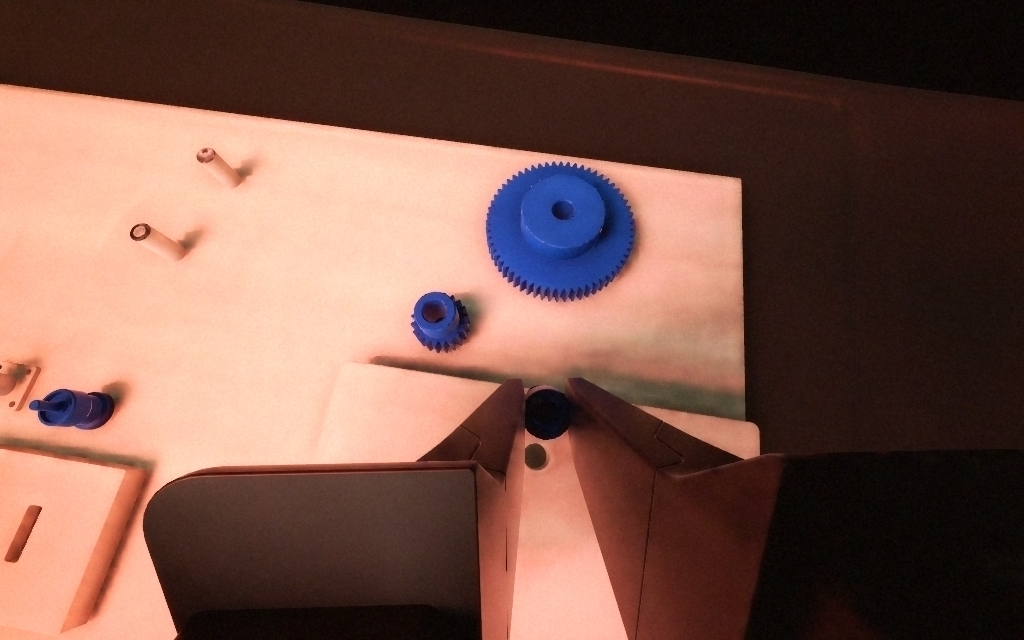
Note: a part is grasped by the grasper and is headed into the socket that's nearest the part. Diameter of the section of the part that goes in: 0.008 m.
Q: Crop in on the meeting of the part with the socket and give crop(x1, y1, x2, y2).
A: crop(450, 270, 680, 500)
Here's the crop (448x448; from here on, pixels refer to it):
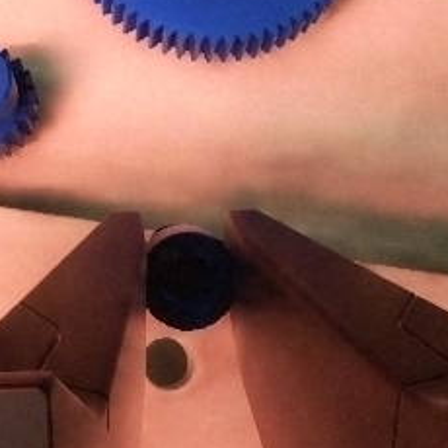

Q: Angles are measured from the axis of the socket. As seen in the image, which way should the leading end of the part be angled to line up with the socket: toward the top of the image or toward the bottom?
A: bottom

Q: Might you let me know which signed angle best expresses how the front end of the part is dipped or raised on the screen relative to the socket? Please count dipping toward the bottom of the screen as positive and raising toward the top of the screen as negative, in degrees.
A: -15°

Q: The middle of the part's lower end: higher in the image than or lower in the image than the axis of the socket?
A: Higher

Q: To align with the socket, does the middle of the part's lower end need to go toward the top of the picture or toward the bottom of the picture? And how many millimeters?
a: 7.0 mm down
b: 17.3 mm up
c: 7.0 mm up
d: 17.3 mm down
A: d
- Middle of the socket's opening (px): (169, 362)
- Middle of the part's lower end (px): (171, 249)
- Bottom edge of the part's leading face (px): (171, 275)
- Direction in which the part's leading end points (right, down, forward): [-0.02, 0.04, 1.00]
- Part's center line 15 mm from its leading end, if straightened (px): (178, 236)
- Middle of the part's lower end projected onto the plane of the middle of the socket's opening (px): (165, 261)
